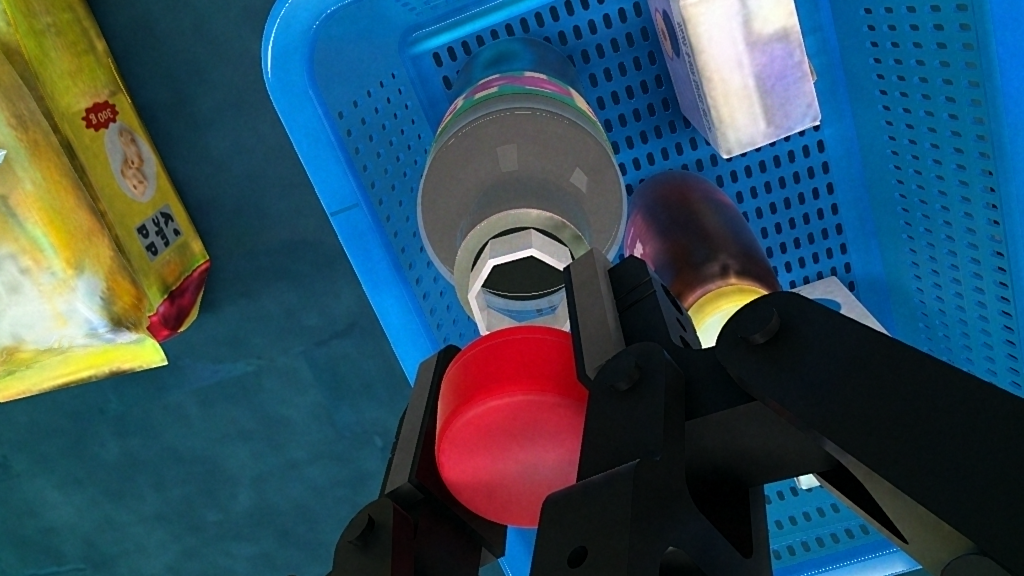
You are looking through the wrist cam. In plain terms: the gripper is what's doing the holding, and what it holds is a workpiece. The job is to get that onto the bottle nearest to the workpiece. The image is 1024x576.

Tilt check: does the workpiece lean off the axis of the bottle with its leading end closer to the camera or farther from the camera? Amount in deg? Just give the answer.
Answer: 6° closer
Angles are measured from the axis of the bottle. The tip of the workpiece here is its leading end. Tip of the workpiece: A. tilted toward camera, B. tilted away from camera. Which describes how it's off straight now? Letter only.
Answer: A
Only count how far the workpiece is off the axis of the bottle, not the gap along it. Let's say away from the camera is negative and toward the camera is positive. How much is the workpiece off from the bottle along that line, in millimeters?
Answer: +2 mm
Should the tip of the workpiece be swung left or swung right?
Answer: It should be swung left.
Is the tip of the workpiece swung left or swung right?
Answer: It's swung right.
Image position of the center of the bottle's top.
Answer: (525, 302)
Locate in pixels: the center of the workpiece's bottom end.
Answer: (531, 400)
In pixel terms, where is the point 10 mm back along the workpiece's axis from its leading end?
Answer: (530, 440)
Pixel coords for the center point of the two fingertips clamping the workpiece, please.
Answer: (538, 356)
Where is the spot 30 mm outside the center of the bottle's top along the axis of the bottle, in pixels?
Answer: (528, 371)
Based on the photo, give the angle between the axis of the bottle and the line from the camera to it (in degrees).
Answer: 25
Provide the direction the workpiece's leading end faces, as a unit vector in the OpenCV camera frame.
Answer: [0.03, -0.51, 0.86]
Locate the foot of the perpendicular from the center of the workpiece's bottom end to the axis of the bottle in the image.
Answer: (529, 408)
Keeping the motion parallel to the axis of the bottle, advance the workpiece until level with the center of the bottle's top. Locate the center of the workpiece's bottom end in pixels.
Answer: (526, 295)
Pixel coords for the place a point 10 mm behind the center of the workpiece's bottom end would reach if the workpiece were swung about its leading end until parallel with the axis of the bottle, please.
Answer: (532, 434)
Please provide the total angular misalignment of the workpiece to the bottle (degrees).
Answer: 7
